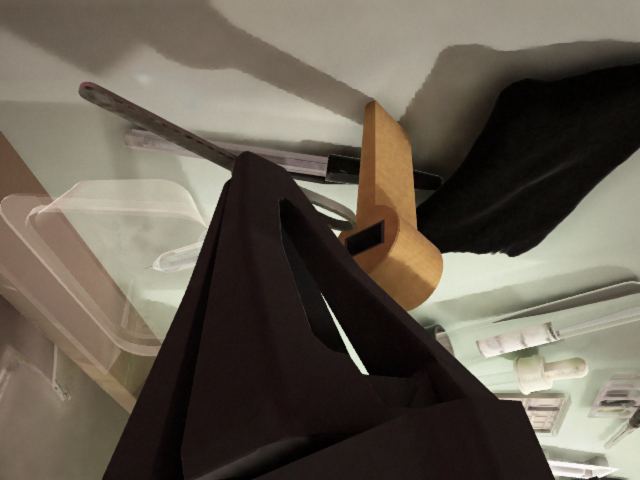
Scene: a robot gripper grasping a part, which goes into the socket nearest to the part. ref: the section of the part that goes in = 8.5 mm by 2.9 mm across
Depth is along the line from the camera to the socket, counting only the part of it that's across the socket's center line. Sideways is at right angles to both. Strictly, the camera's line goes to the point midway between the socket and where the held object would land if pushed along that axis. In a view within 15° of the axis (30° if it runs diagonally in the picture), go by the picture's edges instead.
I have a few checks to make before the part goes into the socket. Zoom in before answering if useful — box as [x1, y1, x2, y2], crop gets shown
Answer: [310, 180, 420, 290]
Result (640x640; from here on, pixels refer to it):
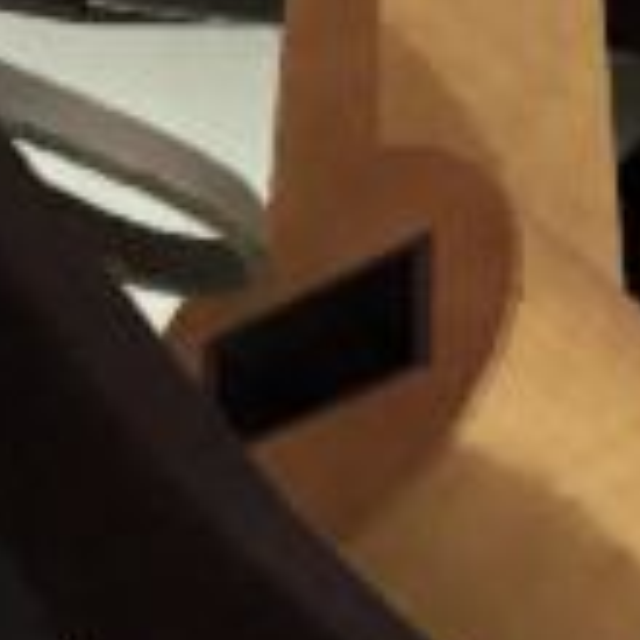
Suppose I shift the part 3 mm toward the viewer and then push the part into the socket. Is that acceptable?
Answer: Not yet. Swing the part's tail end 9° toward the top of the picture and 10° away from the viewer, pivoting on its leading end. Roll it 2° anticlockwise, as seen from its tail end. Then make that move, and slide it straight in.
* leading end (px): [247, 263]
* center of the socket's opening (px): [312, 352]
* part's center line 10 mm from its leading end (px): [115, 197]
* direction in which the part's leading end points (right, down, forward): [0.69, 0.31, 0.66]
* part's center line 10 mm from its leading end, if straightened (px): [118, 159]
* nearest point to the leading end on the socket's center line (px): [256, 307]
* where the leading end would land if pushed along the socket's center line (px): [303, 308]
